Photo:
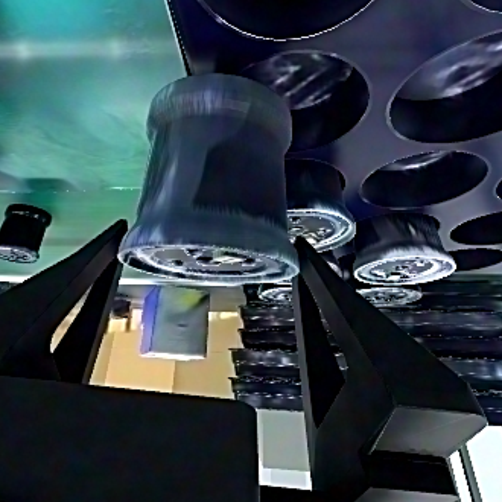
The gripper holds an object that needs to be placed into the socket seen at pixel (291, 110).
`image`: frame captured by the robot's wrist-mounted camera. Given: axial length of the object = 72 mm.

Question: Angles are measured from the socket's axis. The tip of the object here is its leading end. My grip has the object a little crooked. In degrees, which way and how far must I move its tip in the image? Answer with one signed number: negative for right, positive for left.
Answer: 2°
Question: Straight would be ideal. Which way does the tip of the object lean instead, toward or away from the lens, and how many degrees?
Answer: Toward the lens, 6°
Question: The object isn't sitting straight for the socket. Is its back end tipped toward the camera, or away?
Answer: Away
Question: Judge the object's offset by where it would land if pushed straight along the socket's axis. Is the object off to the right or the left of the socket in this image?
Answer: The left
